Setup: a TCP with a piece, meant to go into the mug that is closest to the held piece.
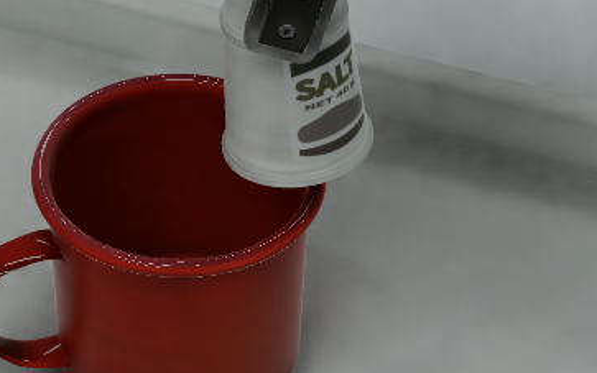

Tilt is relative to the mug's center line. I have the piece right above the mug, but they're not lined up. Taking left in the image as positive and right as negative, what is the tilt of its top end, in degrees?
7.1°
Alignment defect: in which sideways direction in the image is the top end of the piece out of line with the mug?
Left
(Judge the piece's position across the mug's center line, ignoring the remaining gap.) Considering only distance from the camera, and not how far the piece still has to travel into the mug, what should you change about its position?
Move it farther from the camera
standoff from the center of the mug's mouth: 15.7 mm
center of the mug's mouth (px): (179, 165)
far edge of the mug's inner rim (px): (183, 79)
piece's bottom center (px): (297, 142)
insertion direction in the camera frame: [0.03, 0.70, 0.71]
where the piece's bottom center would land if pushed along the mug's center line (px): (295, 180)
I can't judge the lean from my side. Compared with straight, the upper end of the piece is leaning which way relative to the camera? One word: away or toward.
away
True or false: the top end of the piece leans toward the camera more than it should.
False
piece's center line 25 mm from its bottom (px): (290, 74)
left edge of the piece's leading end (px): (222, 148)
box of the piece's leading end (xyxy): [222, 98, 373, 188]
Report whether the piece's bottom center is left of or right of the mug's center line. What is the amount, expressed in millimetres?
right, 35.9 mm
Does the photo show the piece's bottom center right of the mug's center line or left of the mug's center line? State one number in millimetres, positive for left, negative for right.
-35.9
